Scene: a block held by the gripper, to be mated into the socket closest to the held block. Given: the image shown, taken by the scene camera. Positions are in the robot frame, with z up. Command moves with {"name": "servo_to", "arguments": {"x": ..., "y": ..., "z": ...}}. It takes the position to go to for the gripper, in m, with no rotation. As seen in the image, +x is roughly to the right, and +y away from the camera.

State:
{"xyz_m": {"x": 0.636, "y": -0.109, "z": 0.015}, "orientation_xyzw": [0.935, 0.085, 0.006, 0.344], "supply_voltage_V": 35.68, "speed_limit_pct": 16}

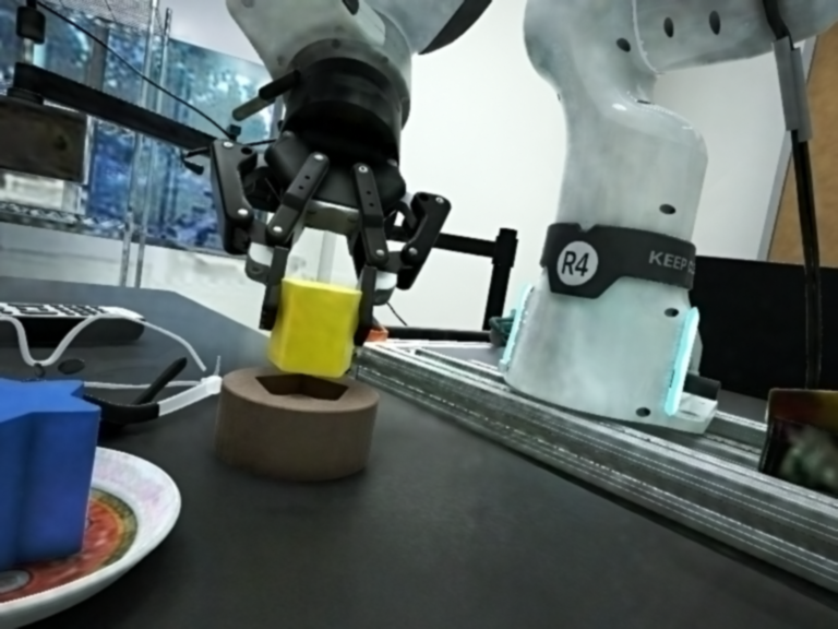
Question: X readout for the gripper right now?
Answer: 0.636 m
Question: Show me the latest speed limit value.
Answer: 16%
